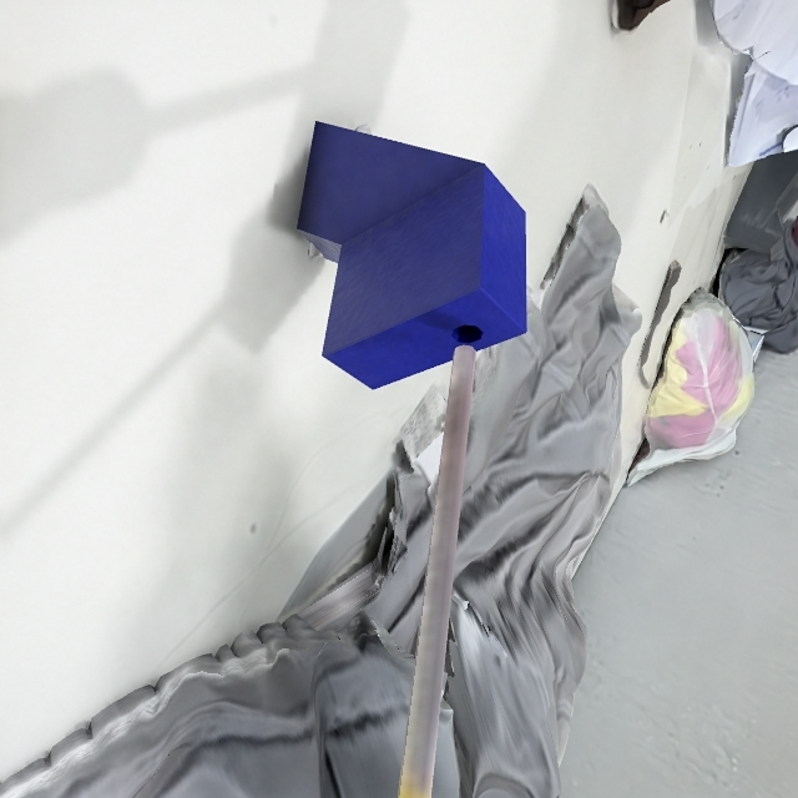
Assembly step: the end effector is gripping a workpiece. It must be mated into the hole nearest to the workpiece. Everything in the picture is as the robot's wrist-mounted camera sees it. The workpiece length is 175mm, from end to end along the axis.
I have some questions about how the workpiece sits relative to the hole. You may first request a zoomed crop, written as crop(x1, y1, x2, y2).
crop(340, 260, 580, 500)
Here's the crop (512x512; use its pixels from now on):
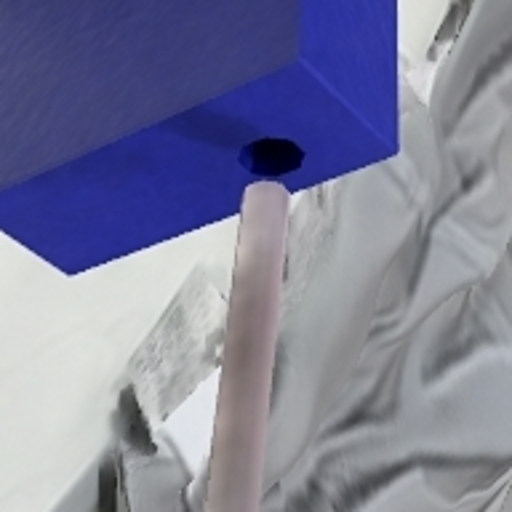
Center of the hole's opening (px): (271, 157)
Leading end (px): (266, 195)
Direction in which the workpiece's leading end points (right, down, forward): [0.16, -0.81, 0.56]
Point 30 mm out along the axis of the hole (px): (258, 426)
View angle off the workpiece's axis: 51°
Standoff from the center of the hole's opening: 6.3 mm
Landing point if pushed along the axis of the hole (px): (269, 143)
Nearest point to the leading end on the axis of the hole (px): (268, 209)
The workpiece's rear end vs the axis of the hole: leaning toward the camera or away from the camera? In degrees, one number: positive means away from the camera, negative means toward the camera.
-5
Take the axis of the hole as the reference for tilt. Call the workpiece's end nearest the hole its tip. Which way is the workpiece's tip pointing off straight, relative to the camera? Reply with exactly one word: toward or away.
away
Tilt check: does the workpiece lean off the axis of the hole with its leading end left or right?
Right
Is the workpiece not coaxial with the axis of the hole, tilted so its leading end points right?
Yes
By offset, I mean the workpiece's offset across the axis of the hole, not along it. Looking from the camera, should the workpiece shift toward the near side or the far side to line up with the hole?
Far side
